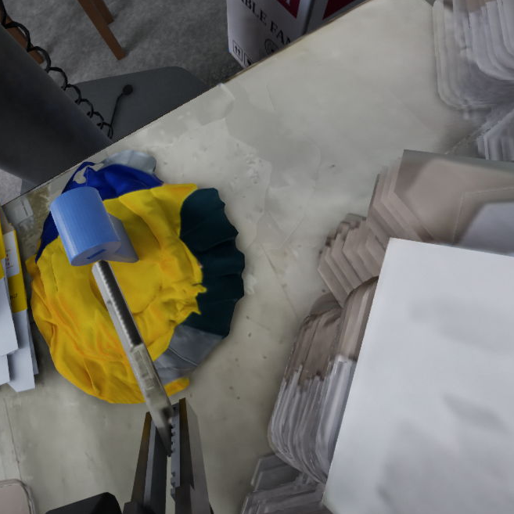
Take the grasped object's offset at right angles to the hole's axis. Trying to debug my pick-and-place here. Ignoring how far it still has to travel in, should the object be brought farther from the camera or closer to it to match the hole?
Closer
